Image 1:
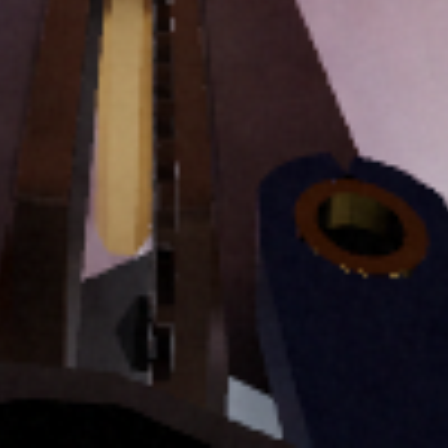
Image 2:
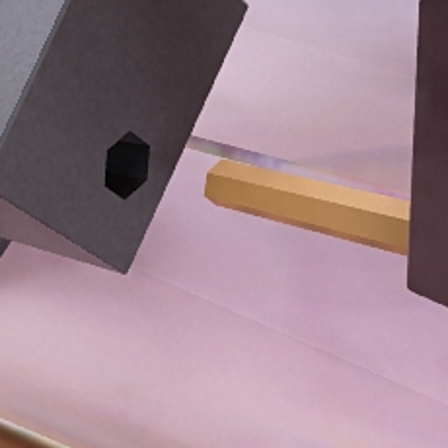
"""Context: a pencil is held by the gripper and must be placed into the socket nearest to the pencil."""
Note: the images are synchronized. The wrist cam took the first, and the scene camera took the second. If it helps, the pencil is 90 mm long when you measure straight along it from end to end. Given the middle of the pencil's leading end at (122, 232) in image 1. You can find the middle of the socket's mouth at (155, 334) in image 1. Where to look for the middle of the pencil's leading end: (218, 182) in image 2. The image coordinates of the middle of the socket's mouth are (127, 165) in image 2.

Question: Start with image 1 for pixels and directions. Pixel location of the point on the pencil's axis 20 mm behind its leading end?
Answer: (125, 98)

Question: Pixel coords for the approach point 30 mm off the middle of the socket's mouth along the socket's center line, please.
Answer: (164, 155)

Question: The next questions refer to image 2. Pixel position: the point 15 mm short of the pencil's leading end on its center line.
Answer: (318, 206)

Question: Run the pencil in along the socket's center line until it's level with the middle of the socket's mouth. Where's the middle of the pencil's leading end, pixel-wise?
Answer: (155, 171)

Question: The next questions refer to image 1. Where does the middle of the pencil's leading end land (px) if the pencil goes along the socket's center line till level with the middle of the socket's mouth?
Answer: (120, 295)

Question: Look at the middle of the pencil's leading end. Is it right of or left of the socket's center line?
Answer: left

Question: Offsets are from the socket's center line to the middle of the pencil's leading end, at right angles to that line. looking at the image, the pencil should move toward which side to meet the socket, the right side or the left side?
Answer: the right side

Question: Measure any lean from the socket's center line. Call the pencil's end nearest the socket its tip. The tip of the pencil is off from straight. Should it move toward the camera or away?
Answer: away

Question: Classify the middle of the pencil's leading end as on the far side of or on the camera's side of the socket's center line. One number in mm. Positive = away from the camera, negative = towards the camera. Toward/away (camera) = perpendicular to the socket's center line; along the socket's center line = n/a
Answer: 4

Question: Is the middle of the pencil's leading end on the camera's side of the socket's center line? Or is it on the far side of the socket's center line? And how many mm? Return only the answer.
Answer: 4 mm to the far side

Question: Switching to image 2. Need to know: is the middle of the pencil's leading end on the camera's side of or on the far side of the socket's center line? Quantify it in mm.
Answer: 6 mm to the far side

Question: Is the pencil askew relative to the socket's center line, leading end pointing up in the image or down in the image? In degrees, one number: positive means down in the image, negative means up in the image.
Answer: -3

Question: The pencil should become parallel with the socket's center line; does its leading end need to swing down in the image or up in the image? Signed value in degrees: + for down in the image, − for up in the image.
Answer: 3
